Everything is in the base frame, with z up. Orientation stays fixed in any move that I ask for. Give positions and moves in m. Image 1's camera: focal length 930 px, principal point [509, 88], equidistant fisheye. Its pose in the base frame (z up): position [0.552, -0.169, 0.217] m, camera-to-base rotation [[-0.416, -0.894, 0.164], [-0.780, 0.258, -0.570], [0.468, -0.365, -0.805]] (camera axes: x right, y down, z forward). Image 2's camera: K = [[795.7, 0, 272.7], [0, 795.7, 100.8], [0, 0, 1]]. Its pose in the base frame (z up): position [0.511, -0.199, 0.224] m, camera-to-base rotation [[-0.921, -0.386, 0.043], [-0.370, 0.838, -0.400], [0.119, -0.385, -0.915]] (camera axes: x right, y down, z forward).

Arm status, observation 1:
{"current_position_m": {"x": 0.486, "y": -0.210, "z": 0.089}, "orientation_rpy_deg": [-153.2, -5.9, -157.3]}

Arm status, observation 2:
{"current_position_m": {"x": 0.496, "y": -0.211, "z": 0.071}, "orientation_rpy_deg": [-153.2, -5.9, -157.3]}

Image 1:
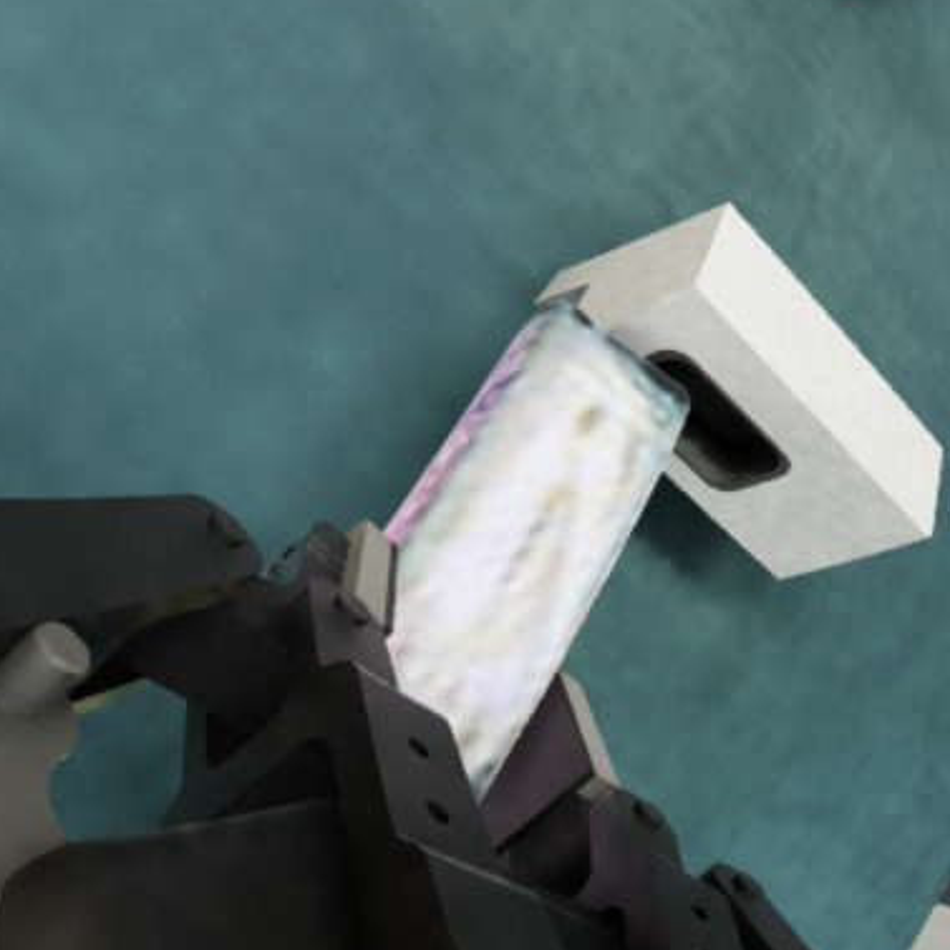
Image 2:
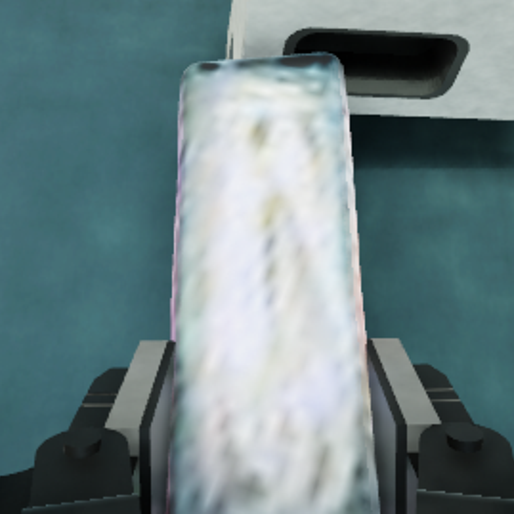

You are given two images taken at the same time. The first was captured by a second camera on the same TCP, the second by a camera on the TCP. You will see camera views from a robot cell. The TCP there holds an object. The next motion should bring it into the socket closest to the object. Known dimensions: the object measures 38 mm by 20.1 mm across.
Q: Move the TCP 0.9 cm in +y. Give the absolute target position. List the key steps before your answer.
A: Now at {"x": 0.496, "y": -0.211, "z": 0.071}
Move by {"x": 0.000, "y": 0.009, "z": 0.000}
x: 0.496 + 0.000 = 0.496
y: -0.211 + 0.009 = -0.202
z: 0.071 + 0.000 = 0.071
Final answer: {"x": 0.496, "y": -0.202, "z": 0.071}
